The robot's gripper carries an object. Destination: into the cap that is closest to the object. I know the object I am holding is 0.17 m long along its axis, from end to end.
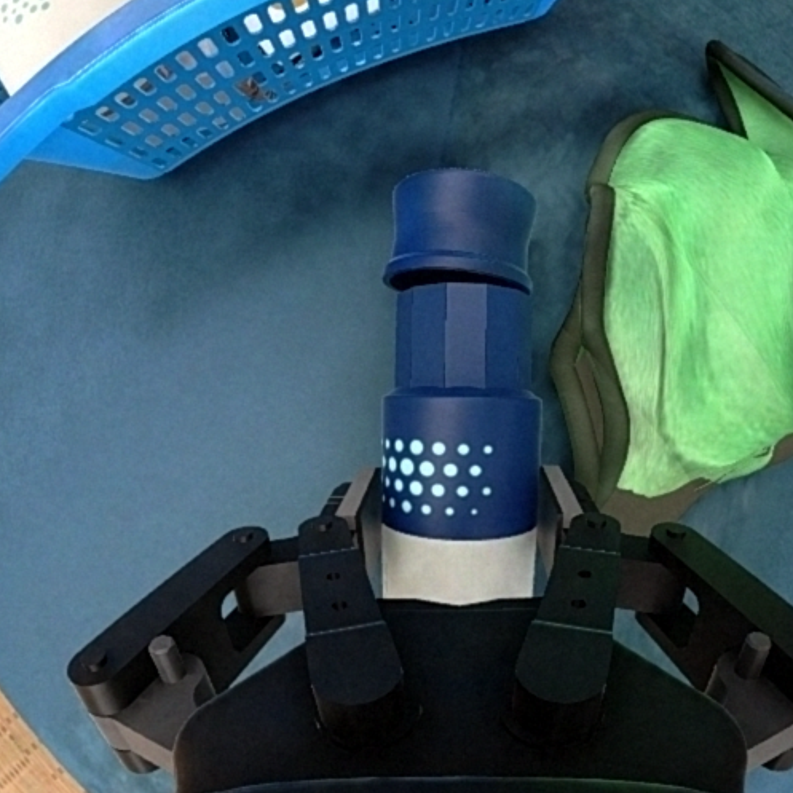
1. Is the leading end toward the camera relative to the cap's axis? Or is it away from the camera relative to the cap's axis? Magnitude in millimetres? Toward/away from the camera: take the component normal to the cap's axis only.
Unclear from this view: somewhere between 10.0 mm toward and 0.0 mm. A closer look or another angle would help.
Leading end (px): [464, 298]
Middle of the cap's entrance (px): [456, 288]
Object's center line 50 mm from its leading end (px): [460, 459]
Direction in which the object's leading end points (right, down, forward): [0.02, -0.99, -0.15]
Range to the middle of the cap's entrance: 16.0 cm
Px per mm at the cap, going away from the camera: 0.7
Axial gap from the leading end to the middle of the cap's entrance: 4.1 mm
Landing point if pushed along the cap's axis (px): [465, 285]
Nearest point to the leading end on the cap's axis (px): [455, 300]
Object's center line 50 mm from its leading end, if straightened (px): [448, 458]
